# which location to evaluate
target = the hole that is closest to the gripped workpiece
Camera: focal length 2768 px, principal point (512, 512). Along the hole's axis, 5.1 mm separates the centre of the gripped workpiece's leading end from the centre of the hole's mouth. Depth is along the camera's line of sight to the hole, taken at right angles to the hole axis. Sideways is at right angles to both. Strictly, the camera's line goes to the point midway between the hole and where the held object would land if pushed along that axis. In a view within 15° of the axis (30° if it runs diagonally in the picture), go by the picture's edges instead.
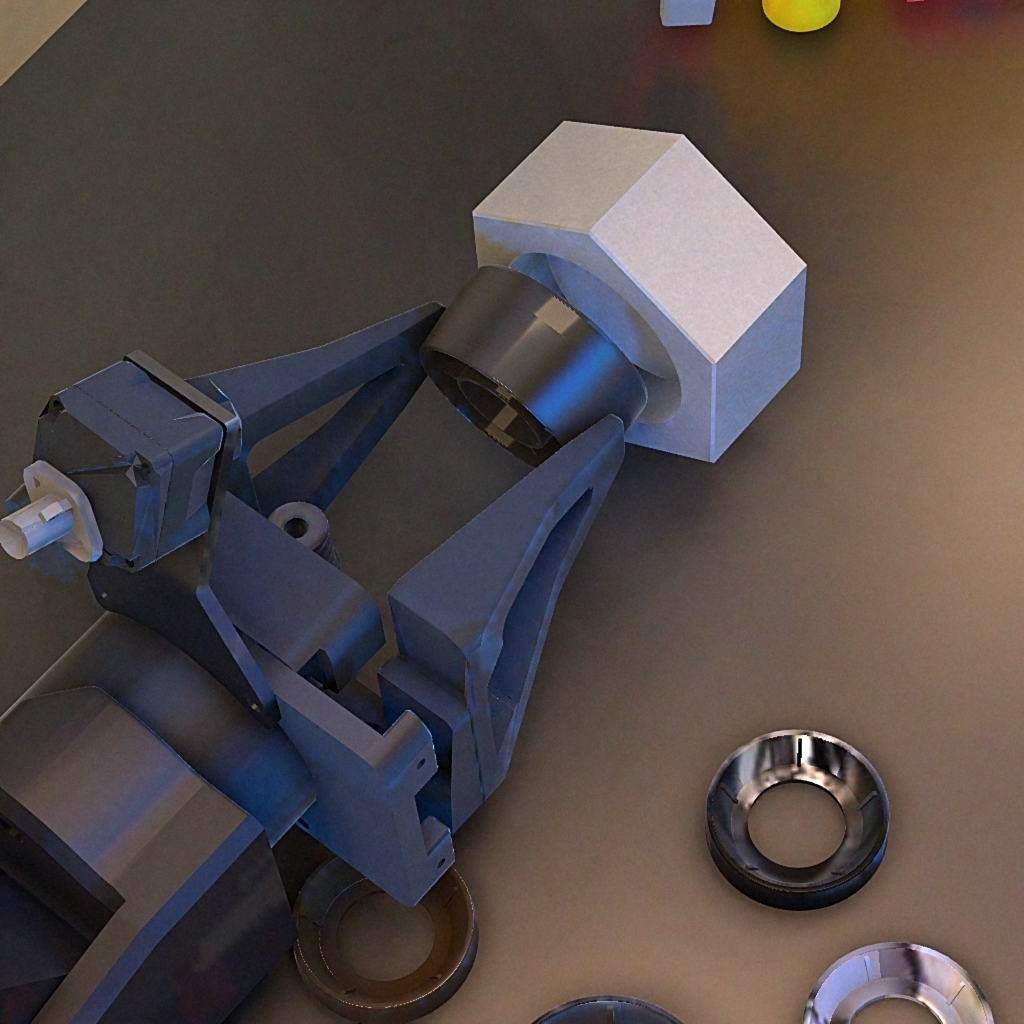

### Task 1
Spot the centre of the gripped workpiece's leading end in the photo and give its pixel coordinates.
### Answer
(563, 335)
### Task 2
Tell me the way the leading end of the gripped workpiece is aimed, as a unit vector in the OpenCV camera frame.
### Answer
[0.62, -0.76, 0.21]
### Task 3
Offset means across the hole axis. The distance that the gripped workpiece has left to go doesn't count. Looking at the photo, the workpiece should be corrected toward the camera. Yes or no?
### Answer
No
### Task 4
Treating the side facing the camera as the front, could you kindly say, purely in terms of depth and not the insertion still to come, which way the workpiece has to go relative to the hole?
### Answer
Toward the back
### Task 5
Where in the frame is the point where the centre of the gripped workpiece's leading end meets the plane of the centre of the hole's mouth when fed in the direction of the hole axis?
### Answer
(578, 320)
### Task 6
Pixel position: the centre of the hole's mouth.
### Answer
(592, 339)
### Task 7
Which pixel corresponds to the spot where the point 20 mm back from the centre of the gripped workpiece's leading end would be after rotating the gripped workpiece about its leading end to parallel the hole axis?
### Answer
(505, 396)
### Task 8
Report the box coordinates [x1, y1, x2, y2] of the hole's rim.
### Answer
[505, 252, 681, 424]
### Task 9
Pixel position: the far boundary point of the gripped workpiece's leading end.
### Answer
(543, 355)
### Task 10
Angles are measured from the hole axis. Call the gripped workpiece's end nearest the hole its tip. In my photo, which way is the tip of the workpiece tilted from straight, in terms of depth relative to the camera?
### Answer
Toward the camera
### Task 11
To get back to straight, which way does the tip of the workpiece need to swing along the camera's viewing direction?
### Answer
Away from the camera
